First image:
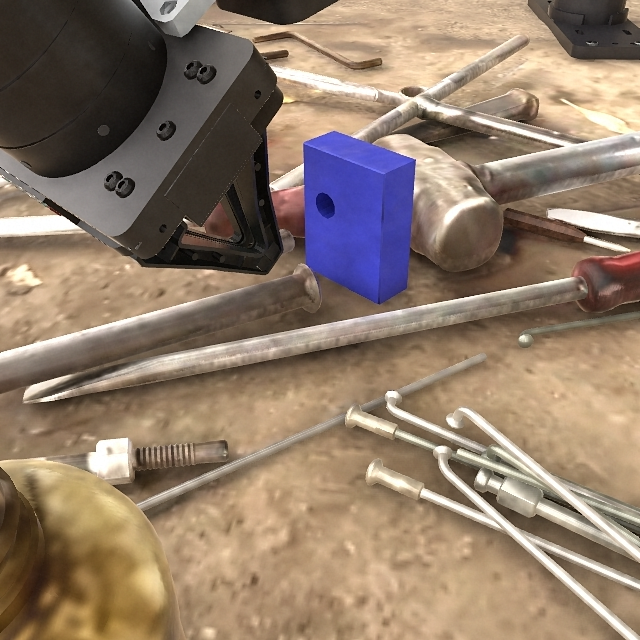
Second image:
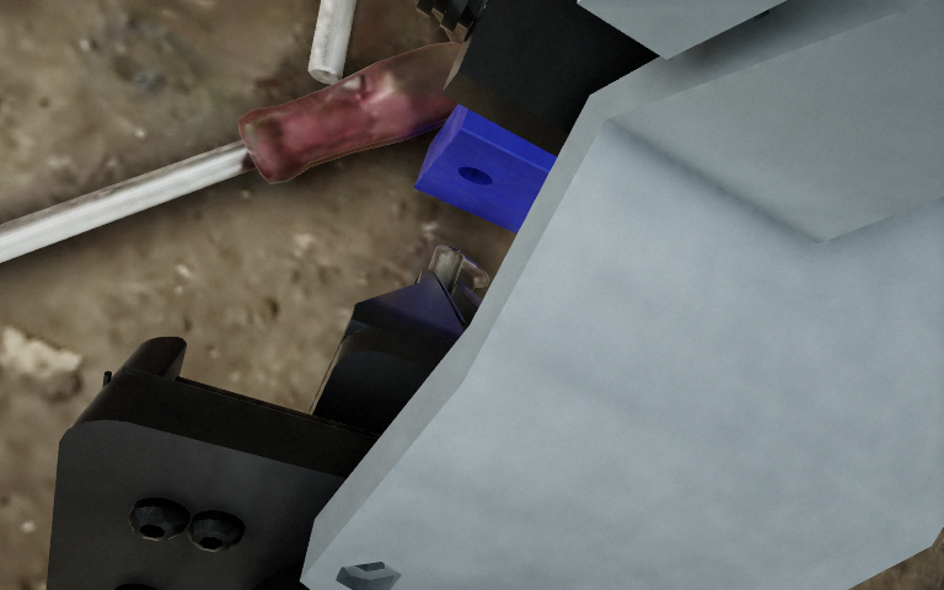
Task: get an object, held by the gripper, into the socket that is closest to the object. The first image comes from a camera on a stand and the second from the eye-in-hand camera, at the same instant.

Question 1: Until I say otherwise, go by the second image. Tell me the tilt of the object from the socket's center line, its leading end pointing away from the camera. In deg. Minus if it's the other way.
0
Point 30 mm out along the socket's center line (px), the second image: (445, 261)
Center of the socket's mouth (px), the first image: (325, 205)
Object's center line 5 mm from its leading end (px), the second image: (446, 264)
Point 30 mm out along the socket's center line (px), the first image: (274, 228)
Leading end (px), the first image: (287, 239)
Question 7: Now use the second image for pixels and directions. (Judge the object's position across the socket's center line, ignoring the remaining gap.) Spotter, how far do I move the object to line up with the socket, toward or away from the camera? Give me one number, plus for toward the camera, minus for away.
+7 mm
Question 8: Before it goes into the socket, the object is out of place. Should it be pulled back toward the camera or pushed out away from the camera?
Pulled back
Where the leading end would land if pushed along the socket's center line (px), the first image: (328, 220)
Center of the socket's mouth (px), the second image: (475, 176)
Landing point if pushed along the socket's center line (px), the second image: (474, 183)
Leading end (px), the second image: (451, 250)
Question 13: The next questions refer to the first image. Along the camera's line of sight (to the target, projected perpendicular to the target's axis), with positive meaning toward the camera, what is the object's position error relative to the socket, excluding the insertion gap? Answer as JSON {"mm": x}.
{"mm": -2}
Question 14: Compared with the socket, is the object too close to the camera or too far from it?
Too far
